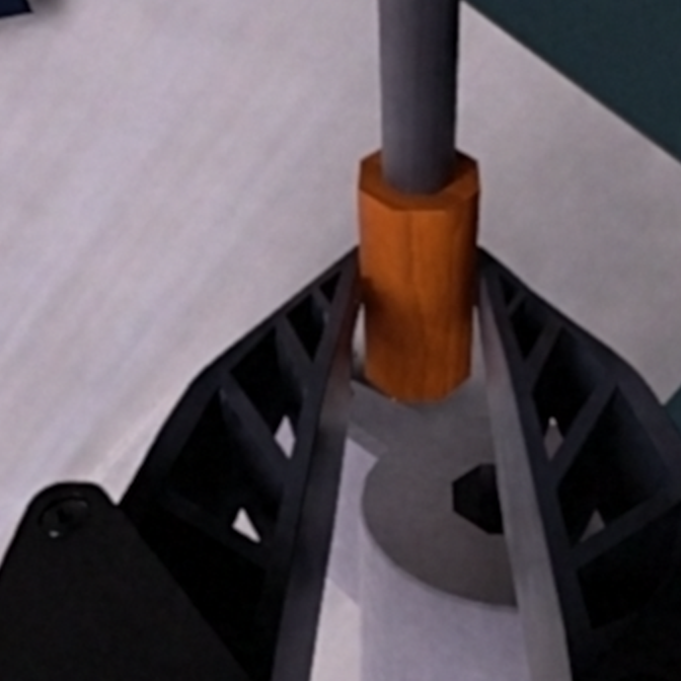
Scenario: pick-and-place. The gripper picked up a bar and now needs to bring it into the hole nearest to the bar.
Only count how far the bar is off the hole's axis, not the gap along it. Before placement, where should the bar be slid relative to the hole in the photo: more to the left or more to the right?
It should be slid more to the right.
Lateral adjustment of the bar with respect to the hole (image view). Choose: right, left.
Right
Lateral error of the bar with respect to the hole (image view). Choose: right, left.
Left
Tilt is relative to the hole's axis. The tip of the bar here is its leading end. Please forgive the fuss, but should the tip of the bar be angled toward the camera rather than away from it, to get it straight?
Yes
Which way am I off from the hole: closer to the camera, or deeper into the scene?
Closer to the camera.
